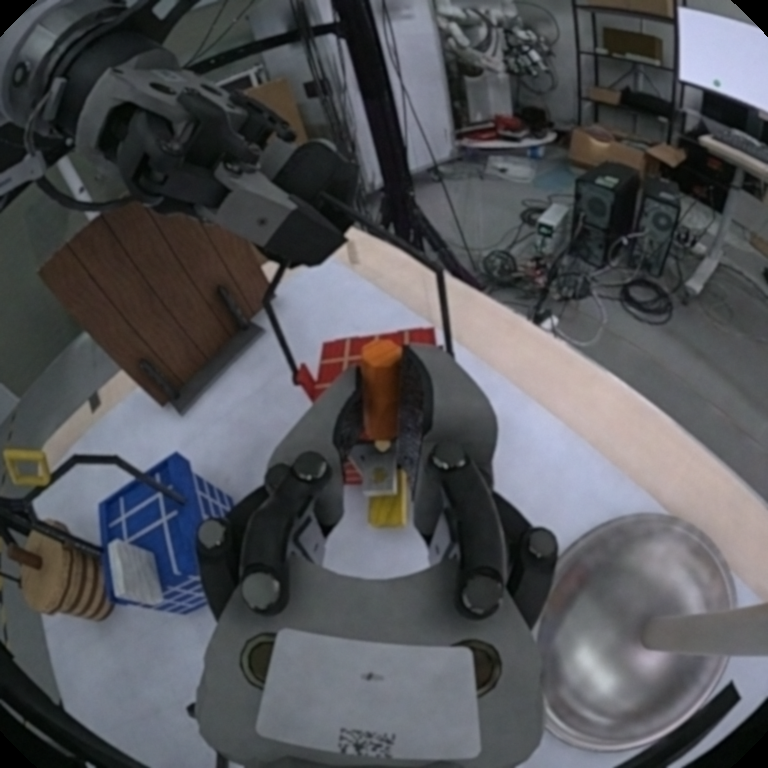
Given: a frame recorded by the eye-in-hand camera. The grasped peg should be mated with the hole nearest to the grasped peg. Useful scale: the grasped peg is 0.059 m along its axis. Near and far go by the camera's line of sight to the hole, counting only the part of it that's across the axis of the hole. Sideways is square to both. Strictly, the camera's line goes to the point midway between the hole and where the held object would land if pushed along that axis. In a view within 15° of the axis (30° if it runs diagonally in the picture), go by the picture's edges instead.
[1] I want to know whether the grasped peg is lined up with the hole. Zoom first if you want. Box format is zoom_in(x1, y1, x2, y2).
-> zoom_in(330, 400, 440, 510)
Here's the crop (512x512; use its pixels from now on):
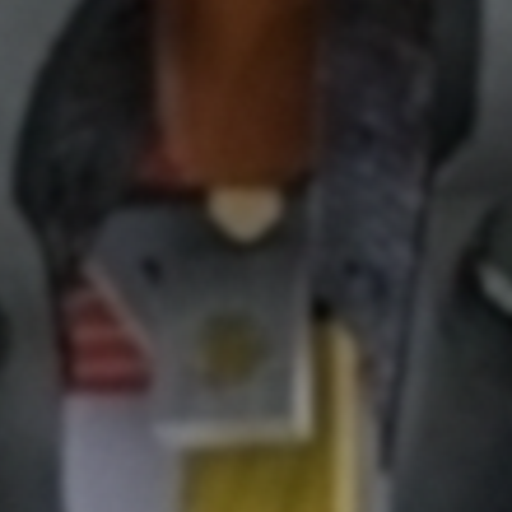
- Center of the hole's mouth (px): (224, 345)
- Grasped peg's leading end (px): (245, 224)
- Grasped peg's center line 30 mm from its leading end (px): (242, 33)
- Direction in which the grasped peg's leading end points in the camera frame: [0.00, 0.66, 0.75]
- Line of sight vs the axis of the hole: 26 deg
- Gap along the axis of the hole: 0.0226 m
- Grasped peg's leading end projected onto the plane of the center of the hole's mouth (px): (290, 315)
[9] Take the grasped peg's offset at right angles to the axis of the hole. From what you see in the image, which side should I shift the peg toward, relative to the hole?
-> The left
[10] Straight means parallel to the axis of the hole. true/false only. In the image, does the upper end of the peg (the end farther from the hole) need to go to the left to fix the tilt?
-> true
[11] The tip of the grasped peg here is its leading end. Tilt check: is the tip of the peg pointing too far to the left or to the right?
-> left
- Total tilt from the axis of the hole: 13 deg
